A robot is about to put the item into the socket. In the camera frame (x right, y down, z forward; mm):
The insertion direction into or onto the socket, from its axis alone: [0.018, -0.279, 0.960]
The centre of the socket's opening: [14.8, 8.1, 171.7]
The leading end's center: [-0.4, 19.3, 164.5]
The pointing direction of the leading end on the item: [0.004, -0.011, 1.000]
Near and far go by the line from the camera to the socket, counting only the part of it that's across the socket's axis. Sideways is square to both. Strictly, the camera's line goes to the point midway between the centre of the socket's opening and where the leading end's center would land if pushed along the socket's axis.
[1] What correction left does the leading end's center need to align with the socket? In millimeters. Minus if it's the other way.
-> -15.7

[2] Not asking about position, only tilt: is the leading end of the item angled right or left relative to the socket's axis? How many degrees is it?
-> Left, 2°

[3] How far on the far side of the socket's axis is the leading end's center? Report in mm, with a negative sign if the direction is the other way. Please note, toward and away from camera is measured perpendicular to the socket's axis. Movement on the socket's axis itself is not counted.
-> 7.6

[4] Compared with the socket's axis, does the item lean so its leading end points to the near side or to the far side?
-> Far side
